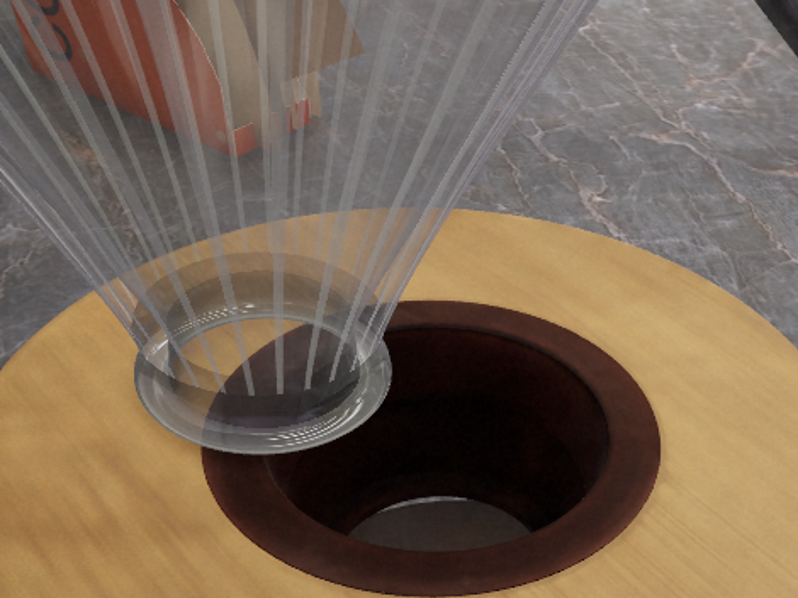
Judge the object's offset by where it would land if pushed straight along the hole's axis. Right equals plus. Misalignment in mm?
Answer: -22 mm
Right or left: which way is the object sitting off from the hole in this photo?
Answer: left
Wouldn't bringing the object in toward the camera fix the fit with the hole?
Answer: Yes
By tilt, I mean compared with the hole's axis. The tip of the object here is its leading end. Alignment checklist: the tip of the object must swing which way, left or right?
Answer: right
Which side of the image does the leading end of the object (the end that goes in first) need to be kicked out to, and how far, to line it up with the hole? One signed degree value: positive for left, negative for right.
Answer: -2°
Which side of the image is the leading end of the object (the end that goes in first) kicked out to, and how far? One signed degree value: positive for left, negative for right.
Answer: 2°
